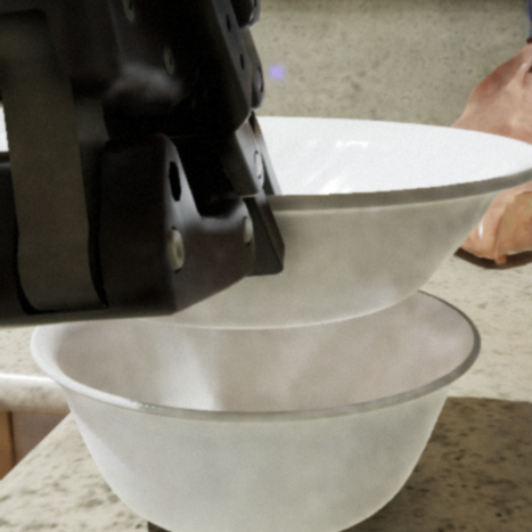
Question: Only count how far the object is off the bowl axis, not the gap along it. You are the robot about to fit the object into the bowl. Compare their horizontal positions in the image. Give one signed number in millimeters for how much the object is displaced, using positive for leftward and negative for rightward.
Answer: +4 mm
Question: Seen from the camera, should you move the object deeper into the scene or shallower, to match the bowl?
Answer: Deeper
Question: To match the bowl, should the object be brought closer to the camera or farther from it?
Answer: Farther
